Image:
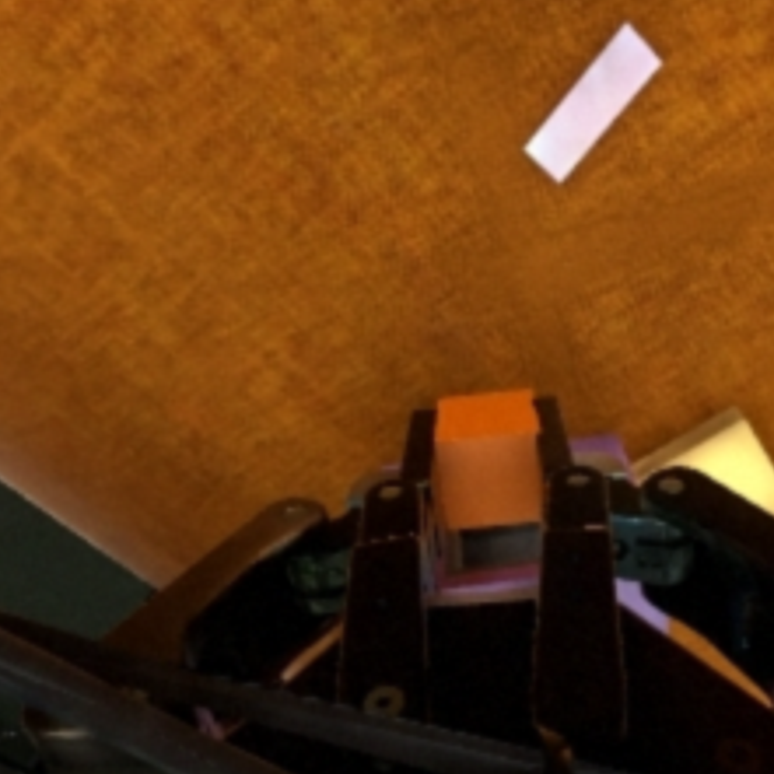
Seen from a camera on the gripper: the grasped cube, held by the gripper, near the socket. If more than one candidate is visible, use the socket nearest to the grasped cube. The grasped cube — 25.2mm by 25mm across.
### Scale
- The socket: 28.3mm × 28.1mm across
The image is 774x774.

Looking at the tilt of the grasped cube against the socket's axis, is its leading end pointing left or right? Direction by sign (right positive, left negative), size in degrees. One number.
-3
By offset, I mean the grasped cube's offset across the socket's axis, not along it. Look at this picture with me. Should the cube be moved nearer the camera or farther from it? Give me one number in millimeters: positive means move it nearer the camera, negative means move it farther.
-4.1 mm
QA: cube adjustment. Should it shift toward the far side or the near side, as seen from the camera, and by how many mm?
Far side, 4.1 mm
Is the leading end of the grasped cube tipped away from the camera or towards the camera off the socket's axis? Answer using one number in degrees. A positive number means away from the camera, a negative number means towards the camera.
-5
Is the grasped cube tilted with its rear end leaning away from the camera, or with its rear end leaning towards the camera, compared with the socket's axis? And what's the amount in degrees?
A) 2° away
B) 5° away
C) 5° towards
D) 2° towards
B
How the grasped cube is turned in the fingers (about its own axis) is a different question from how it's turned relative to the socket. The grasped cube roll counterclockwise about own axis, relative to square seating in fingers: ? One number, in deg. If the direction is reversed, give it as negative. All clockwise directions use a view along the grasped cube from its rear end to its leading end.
1
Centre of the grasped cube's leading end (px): (495, 499)
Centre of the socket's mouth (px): (503, 527)
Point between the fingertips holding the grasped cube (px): (491, 437)
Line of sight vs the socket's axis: 50°
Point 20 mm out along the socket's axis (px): (493, 469)
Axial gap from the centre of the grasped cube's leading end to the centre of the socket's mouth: 13.3 mm
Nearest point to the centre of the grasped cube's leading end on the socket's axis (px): (497, 489)
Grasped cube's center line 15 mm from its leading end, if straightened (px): (488, 452)
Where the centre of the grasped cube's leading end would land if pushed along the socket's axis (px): (502, 537)
